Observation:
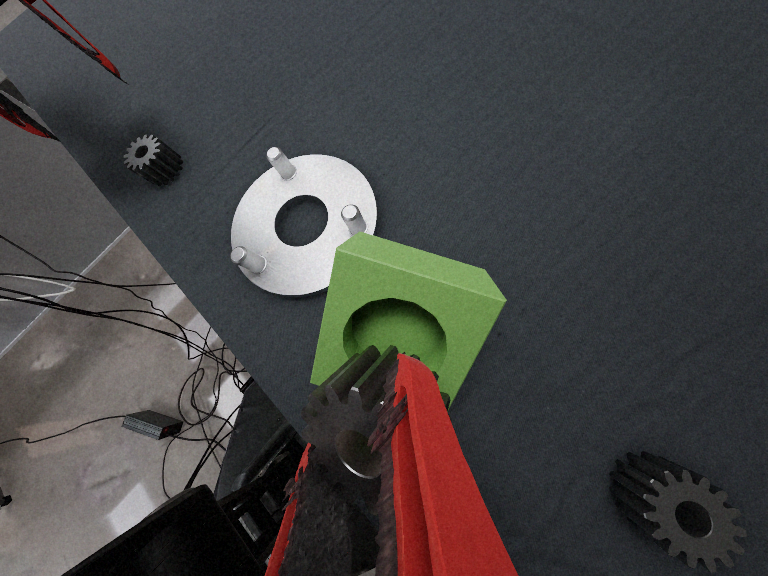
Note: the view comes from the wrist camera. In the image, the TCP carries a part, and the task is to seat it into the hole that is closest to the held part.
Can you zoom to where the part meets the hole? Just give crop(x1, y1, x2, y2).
crop(240, 210, 510, 480)
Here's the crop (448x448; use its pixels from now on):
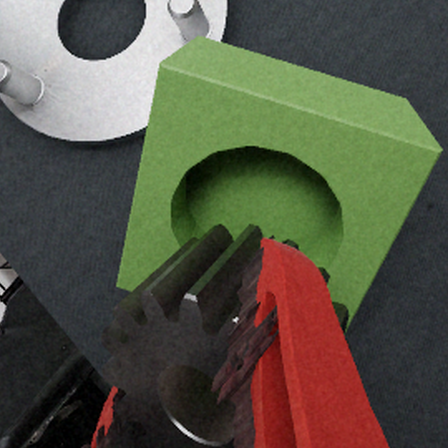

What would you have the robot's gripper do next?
Swing the part's rear end 17° right and 4° away from the camera, pivoting on its leading end. Move the part 3.7 mm left and 5.0 mm towards the camera. Then slide it straight in.
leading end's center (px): (255, 310)
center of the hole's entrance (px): (254, 225)
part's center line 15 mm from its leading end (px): (224, 359)
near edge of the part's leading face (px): (272, 228)
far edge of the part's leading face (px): (240, 380)
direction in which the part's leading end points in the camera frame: [0.43, -0.24, 0.87]
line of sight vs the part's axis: 44°
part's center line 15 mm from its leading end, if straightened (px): (245, 371)
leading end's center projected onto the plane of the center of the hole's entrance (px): (265, 243)
